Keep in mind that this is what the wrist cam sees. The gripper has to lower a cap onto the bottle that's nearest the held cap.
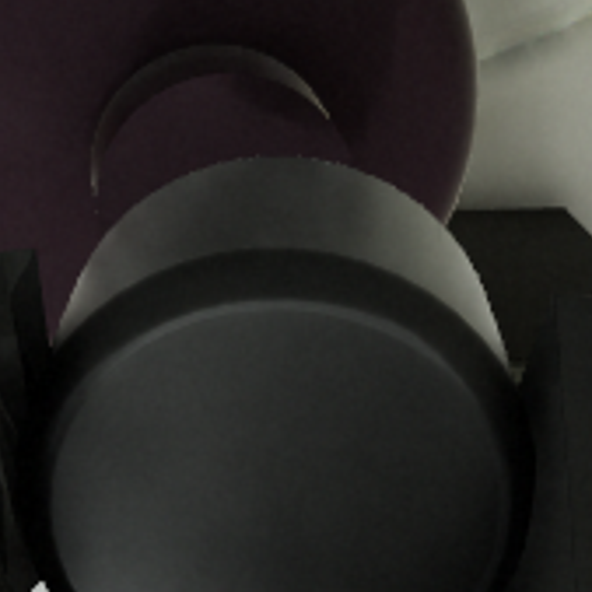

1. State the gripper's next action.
Swing the cap's tail end 9 degrees right and 6 degrees away from the camera, pivoting on its leading end. Move the cap 0.6 mm right and 1.5 mm towards the camera. Then push it straight on.
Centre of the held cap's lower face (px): (281, 365)
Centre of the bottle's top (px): (228, 203)
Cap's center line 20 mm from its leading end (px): (277, 489)
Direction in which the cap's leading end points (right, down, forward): [-0.03, -0.45, 0.89]
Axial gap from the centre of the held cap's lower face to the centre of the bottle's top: 32.7 mm
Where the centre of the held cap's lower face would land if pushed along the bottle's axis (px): (228, 219)
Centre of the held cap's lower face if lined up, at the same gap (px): (282, 347)
